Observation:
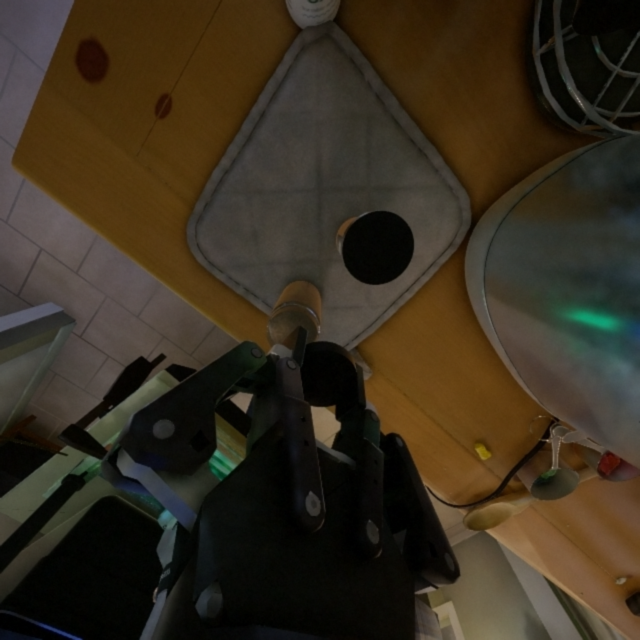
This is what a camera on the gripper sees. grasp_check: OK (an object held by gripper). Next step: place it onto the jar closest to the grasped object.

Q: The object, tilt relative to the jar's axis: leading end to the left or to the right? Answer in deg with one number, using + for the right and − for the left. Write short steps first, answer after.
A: Leading end at (321, 370)
10 mm back along its center line: (322, 380)
If it were straight, that would be at (321, 379)
The difference has a component of 0.5 px to the right
At about 1.65 px/mm, that's 0.5 / 1.65 = 0.3 mm
Its rear end leans asin(0.3 / 10) = 2° that way, so its leading end points to the left
Final answer: -2
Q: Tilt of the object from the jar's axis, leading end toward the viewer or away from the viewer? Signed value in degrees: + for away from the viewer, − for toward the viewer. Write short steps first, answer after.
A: Leading end at (321, 370)
10 mm back along its center line: (322, 380)
If it were straight, that would be at (321, 379)
The difference has a component of 0.9 px away from the viewer
At about 1.4 px/mm, that's 0.9 / 1.4 = 0.6 mm
Its rear end leans asin(0.6 / 10) = 3° that way, so its leading end points toward the viewer
Final answer: -3
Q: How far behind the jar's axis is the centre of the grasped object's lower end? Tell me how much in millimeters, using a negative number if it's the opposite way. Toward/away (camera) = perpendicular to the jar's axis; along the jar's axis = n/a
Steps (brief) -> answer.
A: Leading end at (321, 370), jar at (292, 334)
Gap along the axis ≈ 17.9 mm
Pushed straight on, it lands at (321, 356)
Its miss has a component of 18.1 px away from the viewer
Scale that way ≈ 1.28 px/mm
Offset = 18.1 / 1.28 = 14.1 mm
Final answer: 14.1
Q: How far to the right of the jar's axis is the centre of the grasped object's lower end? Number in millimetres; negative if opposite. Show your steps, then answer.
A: Leading end at (321, 370), jar at (292, 334)
Gap along the axis ≈ 17.9 mm
Pushed straight on, it lands at (321, 356)
Its miss has a component of 31.8 px to the right
Scale that way ≈ 1.43 px/mm
Offset = 31.8 / 1.43 = 22.2 mm
Final answer: 22.2
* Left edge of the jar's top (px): (266, 332)
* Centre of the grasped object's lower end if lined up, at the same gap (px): (289, 346)
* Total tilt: 4°
